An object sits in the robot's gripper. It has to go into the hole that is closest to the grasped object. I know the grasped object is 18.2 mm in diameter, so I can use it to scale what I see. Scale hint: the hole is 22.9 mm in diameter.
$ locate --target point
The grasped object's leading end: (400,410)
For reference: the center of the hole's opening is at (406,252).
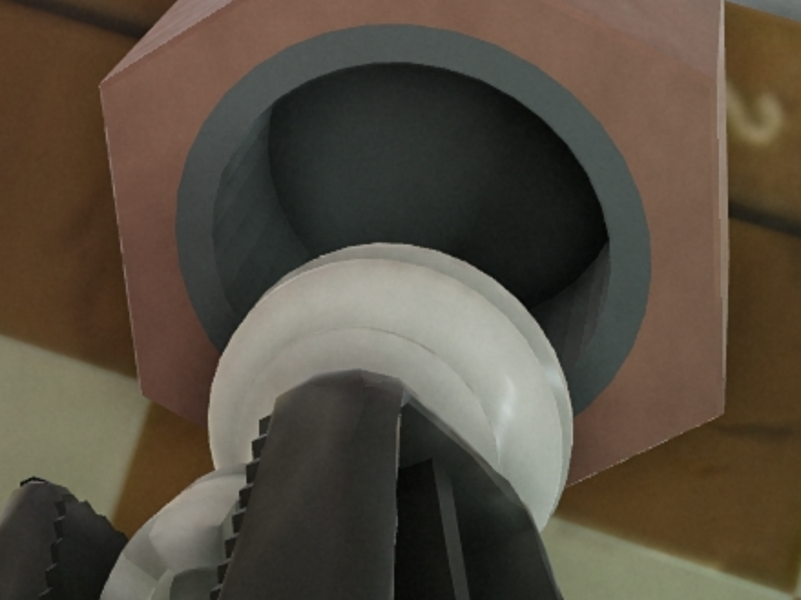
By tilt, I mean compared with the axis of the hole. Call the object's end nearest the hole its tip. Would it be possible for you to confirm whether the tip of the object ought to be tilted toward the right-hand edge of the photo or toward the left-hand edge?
It ought to be tilted toward the left-hand edge.

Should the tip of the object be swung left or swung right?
It should be swung left.

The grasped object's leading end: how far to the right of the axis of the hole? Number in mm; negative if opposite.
3

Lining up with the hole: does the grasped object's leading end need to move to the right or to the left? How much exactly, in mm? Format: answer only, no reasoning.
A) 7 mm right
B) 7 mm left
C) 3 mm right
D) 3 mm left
D

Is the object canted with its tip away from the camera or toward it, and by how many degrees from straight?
Tip away from the camera, 8°

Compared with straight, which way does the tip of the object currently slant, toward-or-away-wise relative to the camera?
Away from the camera

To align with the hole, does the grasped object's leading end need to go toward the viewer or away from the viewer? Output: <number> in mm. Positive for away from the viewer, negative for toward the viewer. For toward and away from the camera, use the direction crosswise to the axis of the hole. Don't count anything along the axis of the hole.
-3

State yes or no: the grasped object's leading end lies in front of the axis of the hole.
No
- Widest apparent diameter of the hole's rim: 406 px
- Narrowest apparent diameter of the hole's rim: 357 px
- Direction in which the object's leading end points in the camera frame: [0.30, -0.15, 0.94]
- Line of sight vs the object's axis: 25°
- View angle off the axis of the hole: 28°
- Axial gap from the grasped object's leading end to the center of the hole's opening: 12 mm
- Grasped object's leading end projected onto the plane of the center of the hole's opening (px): (436,305)
